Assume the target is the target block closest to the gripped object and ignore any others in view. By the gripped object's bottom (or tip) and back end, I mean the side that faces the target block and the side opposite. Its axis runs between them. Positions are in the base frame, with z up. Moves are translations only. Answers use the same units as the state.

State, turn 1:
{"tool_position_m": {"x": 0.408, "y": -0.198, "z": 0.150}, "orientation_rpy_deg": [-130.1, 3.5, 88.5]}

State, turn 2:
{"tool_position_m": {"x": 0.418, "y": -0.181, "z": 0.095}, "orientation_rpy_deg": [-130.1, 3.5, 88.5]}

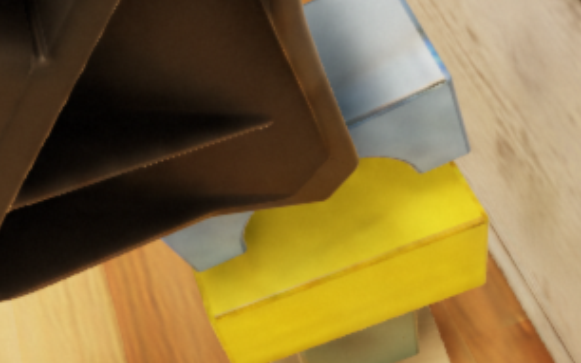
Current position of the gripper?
{"x": 0.418, "y": -0.181, "z": 0.095}
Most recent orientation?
[-130.1, 3.5, 88.5]
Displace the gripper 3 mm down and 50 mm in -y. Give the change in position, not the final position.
{"x": 0.000, "y": -0.050, "z": -0.003}
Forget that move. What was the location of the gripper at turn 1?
{"x": 0.408, "y": -0.198, "z": 0.150}
